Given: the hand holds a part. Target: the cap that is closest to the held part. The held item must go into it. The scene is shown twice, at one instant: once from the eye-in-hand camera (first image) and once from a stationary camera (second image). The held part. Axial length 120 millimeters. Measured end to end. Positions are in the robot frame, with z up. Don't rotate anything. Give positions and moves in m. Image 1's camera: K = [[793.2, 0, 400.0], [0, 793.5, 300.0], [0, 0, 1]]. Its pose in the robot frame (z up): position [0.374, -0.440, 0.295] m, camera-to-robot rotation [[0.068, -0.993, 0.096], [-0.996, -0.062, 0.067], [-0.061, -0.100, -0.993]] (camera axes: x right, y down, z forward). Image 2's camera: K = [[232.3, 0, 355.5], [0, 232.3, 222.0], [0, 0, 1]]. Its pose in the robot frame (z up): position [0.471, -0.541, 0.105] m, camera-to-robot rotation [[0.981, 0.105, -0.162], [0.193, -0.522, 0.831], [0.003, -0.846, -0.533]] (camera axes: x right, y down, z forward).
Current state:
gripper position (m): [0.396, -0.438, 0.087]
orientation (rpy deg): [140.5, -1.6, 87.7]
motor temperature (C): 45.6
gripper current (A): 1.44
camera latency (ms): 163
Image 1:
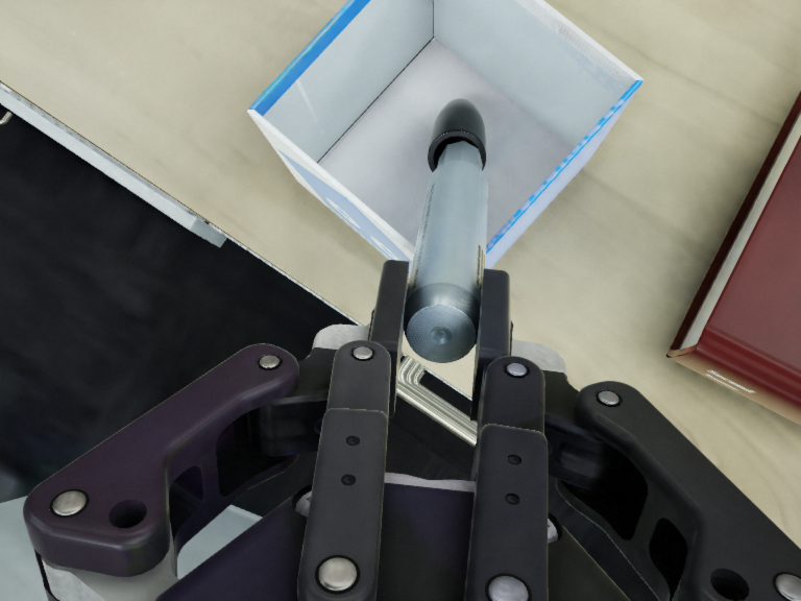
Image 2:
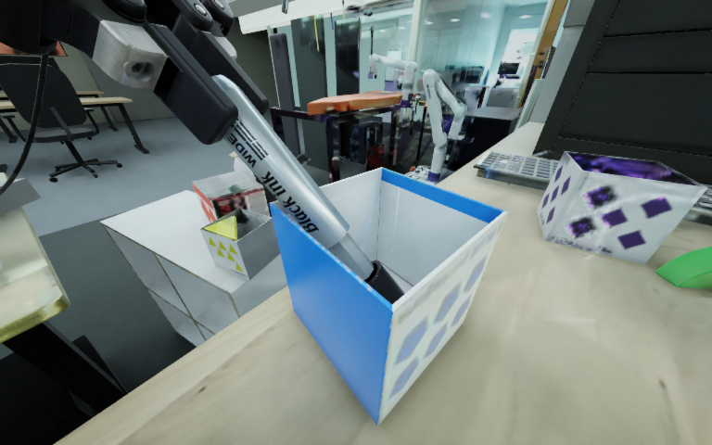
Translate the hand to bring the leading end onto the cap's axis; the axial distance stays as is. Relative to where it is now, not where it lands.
[0.000, 0.002, 0.000]
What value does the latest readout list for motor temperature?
45.6 C
